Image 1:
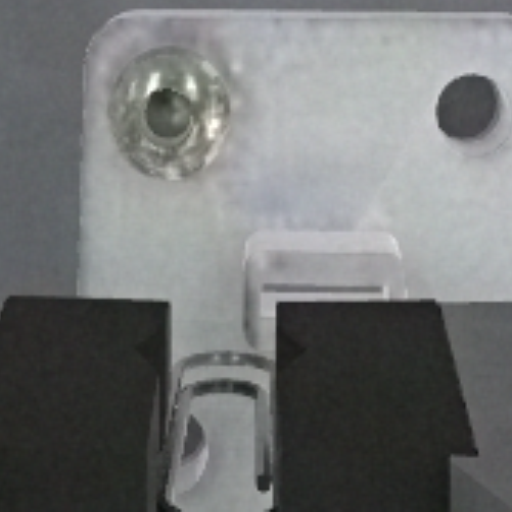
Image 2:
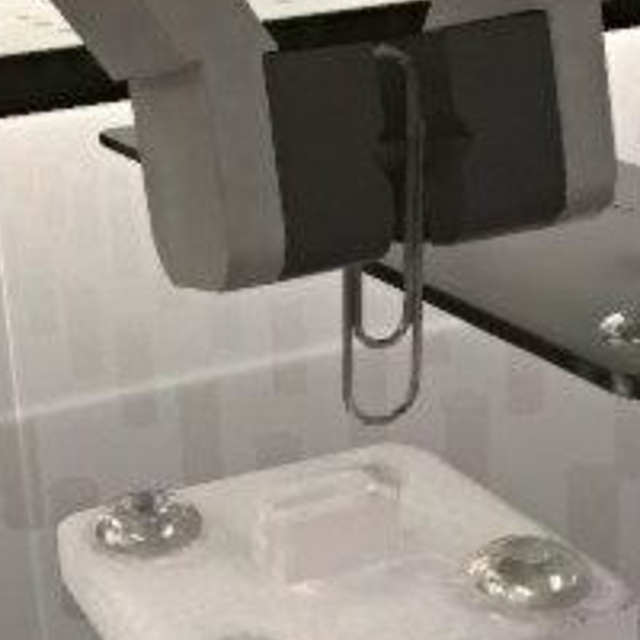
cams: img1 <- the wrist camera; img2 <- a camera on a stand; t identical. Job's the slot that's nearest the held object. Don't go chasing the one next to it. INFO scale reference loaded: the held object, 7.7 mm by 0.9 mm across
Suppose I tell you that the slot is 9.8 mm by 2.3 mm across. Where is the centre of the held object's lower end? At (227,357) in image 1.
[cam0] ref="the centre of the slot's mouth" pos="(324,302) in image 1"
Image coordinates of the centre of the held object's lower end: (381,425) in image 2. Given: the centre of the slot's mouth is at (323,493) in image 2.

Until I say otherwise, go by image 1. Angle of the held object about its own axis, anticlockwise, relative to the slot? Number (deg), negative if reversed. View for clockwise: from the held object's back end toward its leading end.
0

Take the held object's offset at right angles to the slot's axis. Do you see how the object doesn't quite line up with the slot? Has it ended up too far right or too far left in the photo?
It's ended up too far left.

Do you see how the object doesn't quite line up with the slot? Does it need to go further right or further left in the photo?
It needs to go further right.
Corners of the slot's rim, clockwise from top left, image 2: (267,500), (366,477), (379,486), (279,510)
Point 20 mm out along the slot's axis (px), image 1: (336,407)

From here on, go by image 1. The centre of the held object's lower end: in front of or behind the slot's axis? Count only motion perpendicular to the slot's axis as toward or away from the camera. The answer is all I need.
Behind

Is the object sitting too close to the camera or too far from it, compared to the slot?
Too far
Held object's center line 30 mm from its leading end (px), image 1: (214,498)
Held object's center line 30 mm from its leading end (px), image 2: (385,101)
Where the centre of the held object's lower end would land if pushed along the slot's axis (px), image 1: (229,337)

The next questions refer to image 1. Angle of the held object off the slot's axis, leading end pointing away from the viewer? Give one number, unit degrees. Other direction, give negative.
6

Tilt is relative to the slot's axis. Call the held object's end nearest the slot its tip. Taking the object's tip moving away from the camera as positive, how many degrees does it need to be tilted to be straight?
-6°
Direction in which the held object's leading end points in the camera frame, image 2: [0.06, 0.91, 0.41]
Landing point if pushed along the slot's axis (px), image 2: (382,465)
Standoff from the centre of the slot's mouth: 4.0 mm

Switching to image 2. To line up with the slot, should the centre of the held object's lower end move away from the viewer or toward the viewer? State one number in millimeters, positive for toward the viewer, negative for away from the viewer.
5.6

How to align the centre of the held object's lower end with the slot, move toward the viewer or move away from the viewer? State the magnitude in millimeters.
Toward, 5.6 mm

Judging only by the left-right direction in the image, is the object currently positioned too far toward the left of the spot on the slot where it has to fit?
No
